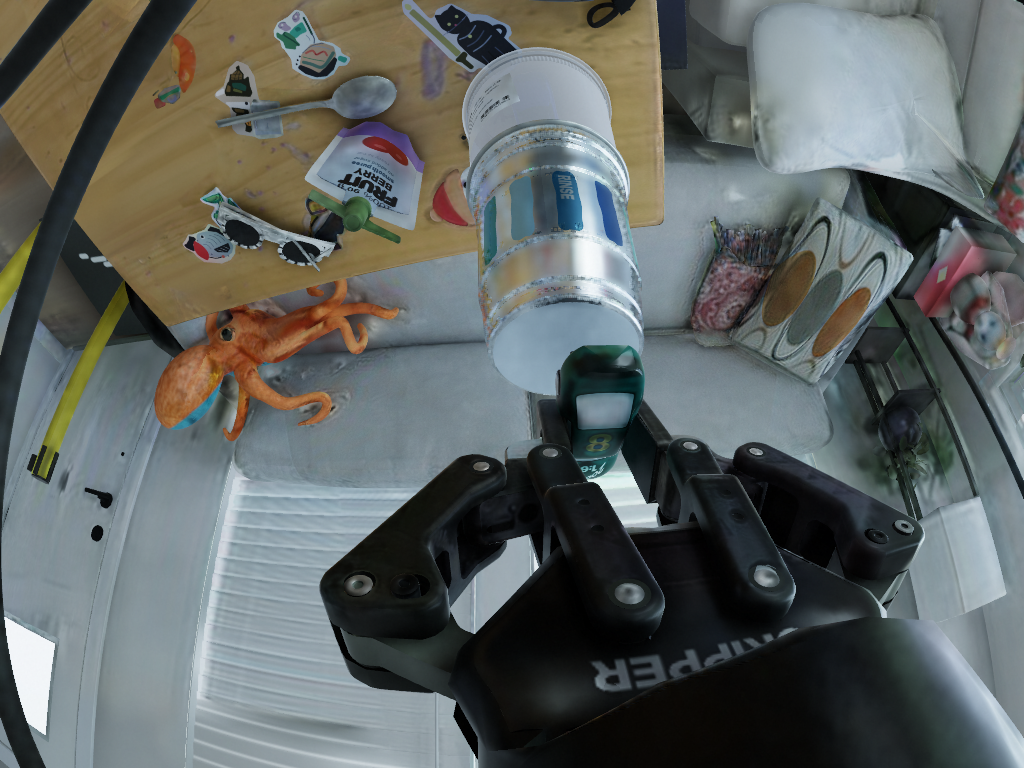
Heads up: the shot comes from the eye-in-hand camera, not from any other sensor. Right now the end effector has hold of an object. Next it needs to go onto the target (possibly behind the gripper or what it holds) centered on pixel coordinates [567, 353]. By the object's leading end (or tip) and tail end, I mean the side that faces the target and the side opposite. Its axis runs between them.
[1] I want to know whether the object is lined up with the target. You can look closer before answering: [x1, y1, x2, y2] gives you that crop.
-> [440, 150, 780, 490]
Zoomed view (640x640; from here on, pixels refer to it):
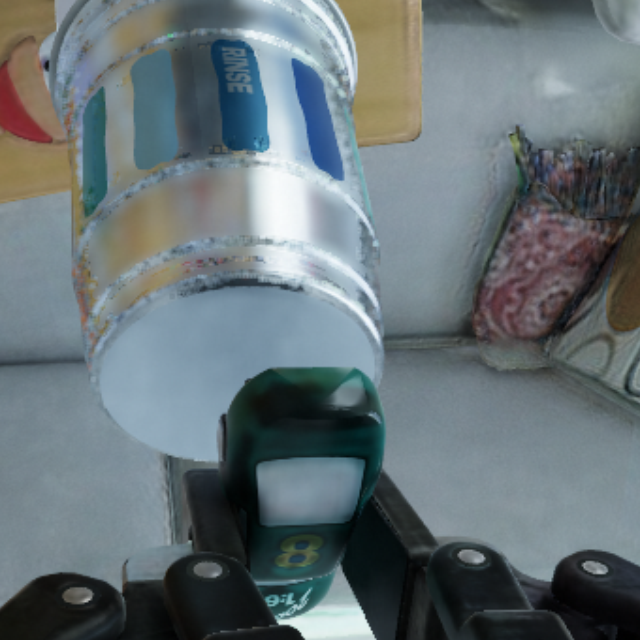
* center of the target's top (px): x=239, y=383
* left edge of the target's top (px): x=93, y=401
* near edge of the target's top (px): x=224, y=279
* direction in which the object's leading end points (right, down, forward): [-0.04, -0.80, 0.59]
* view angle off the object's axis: 57°
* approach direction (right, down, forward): [-0.01, -0.82, 0.58]
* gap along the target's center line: 32 mm
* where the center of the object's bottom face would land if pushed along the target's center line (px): x=261, y=356
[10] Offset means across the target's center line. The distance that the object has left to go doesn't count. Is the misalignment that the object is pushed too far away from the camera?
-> No
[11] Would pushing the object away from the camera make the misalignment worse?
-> No
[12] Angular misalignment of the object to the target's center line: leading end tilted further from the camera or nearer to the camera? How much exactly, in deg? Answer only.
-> further, 1°
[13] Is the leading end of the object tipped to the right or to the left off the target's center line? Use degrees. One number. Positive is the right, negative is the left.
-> -2
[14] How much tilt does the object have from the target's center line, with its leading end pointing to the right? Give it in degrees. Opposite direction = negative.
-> -2
